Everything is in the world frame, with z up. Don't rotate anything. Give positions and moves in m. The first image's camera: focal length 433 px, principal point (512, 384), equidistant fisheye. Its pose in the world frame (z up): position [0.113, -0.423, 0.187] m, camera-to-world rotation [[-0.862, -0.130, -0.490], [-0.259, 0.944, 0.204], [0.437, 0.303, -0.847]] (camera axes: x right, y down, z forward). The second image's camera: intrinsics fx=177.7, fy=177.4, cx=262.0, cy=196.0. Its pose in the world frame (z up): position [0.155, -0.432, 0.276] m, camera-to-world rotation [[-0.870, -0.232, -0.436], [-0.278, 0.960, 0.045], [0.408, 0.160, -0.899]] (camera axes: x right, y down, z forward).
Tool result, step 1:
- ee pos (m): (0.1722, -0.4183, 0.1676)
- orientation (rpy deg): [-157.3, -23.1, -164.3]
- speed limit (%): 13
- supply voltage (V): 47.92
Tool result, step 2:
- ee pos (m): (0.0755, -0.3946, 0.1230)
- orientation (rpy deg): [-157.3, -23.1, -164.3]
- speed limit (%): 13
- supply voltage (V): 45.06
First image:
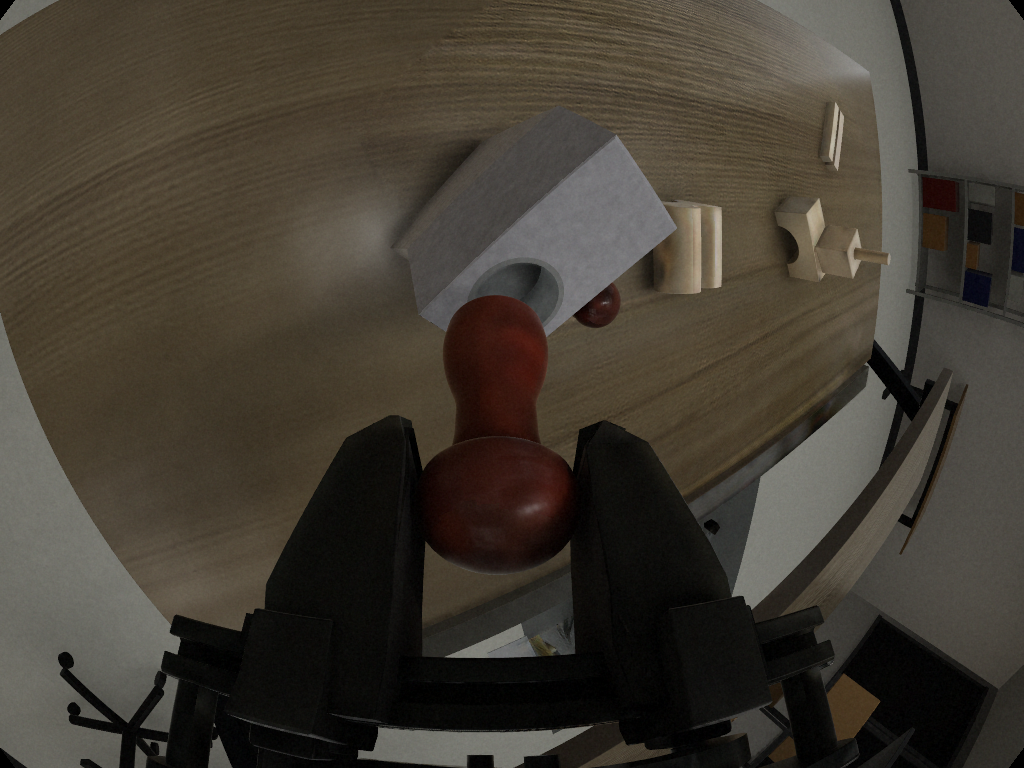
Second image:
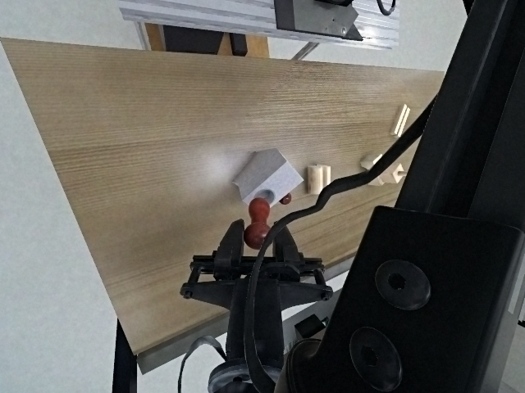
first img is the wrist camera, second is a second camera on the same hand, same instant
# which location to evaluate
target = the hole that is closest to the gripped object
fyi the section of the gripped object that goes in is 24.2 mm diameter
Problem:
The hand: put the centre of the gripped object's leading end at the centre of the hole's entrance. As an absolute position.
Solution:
(0.0633, -0.4032, 0.1061)
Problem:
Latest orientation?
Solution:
[-157.3, -23.1, -164.3]
